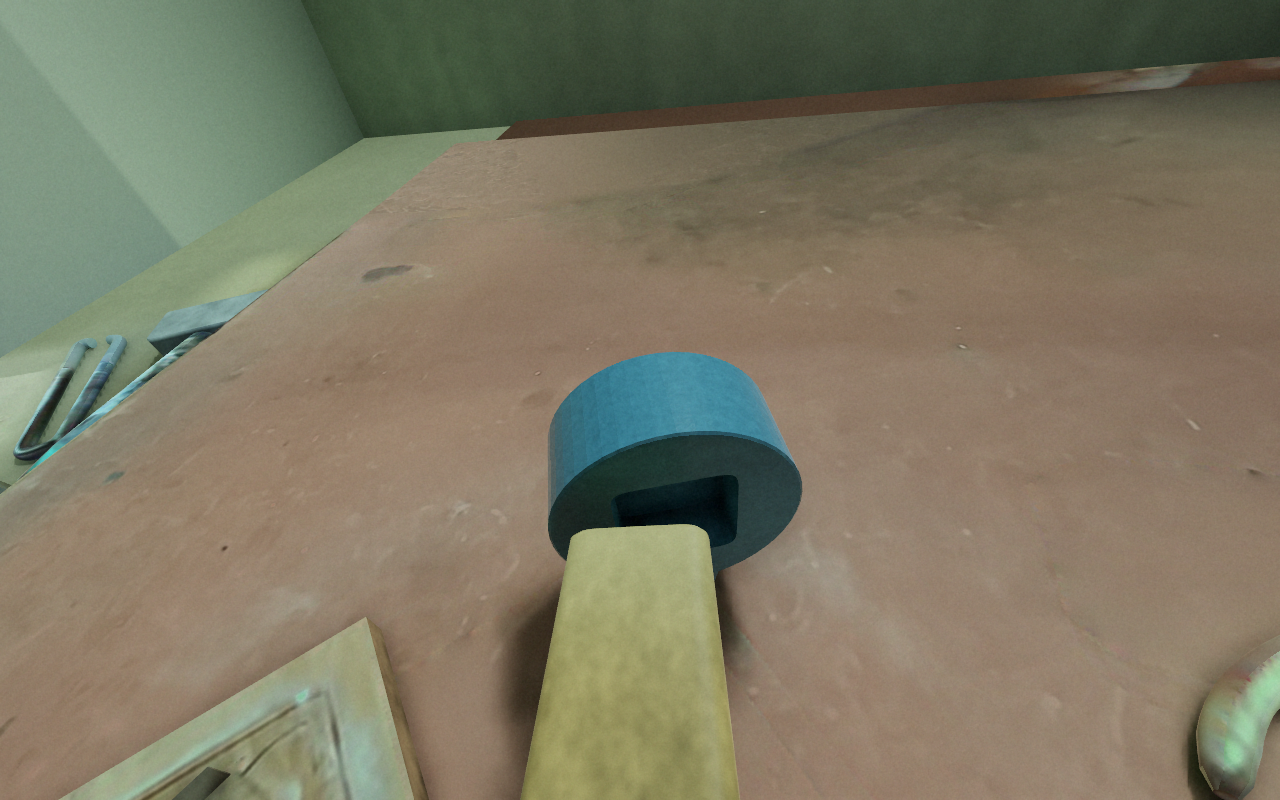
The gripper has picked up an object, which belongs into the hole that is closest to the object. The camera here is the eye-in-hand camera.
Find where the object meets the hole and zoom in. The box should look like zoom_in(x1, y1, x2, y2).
zoom_in(360, 350, 800, 790)
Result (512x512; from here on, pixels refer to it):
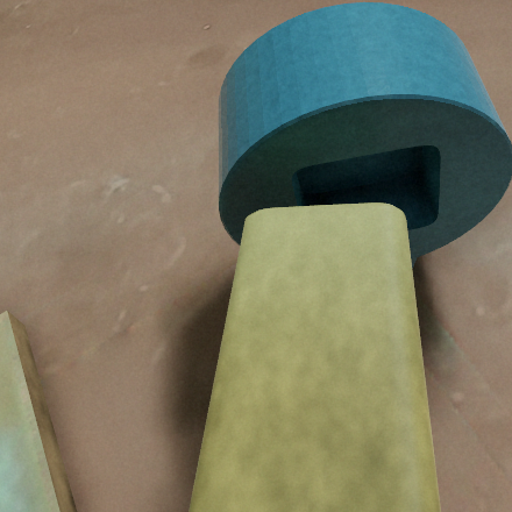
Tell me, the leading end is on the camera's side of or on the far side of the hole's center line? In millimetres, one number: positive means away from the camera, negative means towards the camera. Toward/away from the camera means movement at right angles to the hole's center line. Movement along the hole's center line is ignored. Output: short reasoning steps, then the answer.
Leading end at (331, 245), hole at (369, 199)
Gap along the axis ≈ 15.6 mm
Pushed straight in, it lands at (323, 192)
Its miss has a component of 16.1 px towards the camera
Scale that way ≈ 2.1 px/mm
Offset = 16.1 / 2.1 = 7.7 mm
Answer: -7.7
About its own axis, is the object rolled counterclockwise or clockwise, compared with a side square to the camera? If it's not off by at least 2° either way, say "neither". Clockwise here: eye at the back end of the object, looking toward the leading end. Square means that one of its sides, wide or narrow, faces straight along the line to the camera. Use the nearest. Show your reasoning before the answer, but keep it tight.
Across its leading end, its midline runs from (260, 249) to (404, 242)
Square to the camera, that would run from (259, 243) to (404, 248)
So it's rolled about 8° counterclockwise
Answer: counterclockwise
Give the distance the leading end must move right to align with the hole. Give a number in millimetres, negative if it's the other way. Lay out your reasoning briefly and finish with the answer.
Leading end at (331, 245), hole at (369, 199)
Gap along the axis ≈ 15.6 mm
Pushed straight in, it lands at (323, 192)
Its miss has a component of 44.1 px left
Scale that way ≈ 3.72 px/mm
Offset = 44.1 / 3.72 = 11.9 mm
Answer: 11.9
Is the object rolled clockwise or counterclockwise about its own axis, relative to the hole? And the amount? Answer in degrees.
counterclockwise, 1°
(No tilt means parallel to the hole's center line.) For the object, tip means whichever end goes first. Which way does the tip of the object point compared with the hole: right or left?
Right
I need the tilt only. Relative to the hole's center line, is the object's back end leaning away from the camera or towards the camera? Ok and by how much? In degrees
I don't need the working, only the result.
towards, 4°
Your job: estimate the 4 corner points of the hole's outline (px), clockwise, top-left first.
(287, 169), (441, 141), (438, 224), (309, 248)
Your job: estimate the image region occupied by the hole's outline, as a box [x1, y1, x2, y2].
[287, 141, 441, 248]
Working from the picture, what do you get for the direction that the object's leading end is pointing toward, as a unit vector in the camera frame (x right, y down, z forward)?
[0.03, -0.65, 0.76]
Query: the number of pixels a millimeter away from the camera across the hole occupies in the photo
2.0
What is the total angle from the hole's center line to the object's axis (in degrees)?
10°
